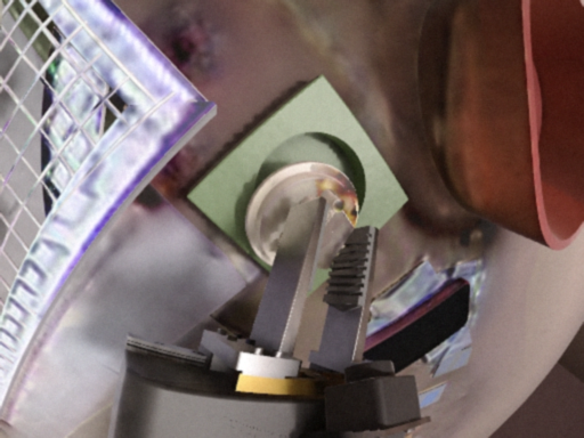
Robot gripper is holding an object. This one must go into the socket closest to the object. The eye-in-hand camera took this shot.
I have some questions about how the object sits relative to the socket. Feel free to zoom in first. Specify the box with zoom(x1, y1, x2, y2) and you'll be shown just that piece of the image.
zoom(150, 70, 420, 340)
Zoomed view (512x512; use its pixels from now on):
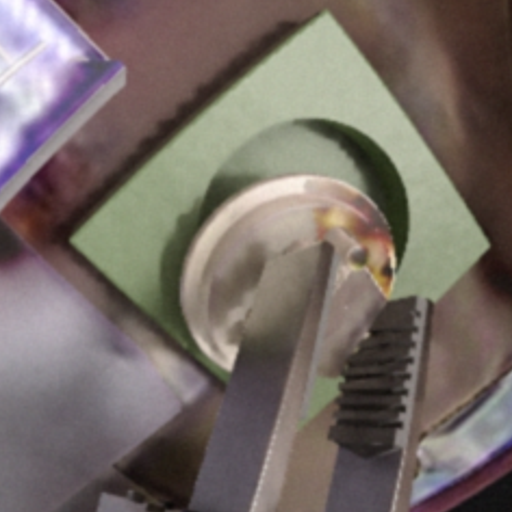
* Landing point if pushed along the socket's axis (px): (284, 274)
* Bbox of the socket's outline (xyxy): [198, 118, 409, 336]
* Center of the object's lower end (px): (290, 281)
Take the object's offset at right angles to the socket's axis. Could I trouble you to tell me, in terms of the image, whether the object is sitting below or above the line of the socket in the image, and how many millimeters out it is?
Below, 13.2 mm
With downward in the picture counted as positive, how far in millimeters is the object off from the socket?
+13.2 mm
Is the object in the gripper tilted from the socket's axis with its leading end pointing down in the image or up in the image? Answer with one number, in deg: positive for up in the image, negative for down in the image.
7.7
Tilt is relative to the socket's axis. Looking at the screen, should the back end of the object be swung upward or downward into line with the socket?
upward
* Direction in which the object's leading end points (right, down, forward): [-0.31, -0.42, 0.85]
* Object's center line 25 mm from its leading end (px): (323, 320)
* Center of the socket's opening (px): (310, 231)
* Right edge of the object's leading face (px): (387, 270)
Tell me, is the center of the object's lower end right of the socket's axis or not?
No
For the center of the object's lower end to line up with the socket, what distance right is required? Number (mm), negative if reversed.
8.6
